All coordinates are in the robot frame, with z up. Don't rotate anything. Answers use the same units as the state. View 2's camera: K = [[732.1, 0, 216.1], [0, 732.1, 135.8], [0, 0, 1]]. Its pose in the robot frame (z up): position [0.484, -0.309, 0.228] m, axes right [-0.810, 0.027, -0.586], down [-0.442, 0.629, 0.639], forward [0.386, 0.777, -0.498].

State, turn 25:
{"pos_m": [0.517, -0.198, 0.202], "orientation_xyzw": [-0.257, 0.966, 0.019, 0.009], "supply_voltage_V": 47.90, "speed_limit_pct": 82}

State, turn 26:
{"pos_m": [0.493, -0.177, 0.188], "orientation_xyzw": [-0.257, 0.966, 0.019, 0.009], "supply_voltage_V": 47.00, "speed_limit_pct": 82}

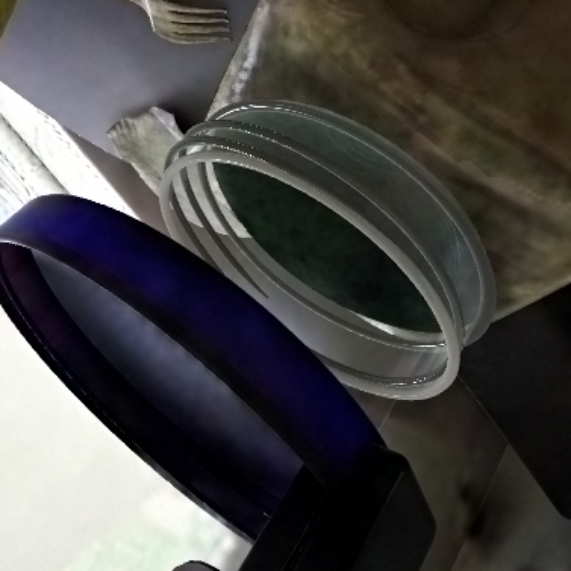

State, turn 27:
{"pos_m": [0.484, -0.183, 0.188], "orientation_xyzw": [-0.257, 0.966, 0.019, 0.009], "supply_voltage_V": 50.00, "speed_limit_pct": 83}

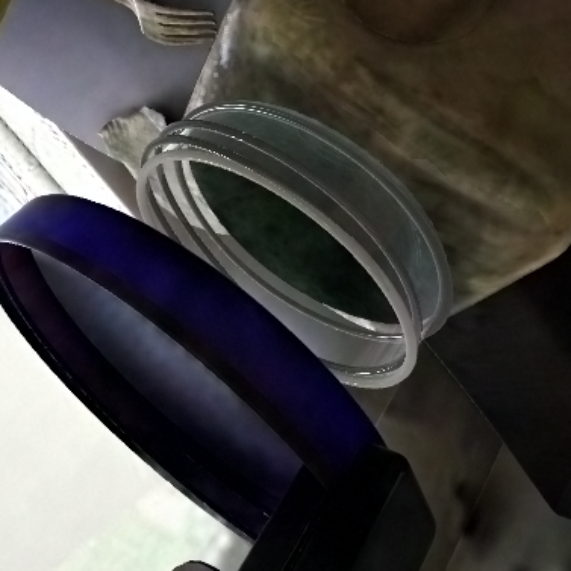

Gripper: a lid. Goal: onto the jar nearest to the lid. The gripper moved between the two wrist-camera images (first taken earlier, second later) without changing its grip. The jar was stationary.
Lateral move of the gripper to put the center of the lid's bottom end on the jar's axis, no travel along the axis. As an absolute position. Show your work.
Now at [0.484, -0.183, 0.188]
Move by [0.005, 0.018, 0.000]
x: 0.484 + 0.005 = 0.489
y: -0.183 + 0.018 = -0.165
z: 0.188 + 0.000 = 0.188
=> [0.489, -0.165, 0.188]
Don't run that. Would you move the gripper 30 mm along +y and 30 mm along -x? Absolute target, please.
[0.454, -0.153, 0.188]
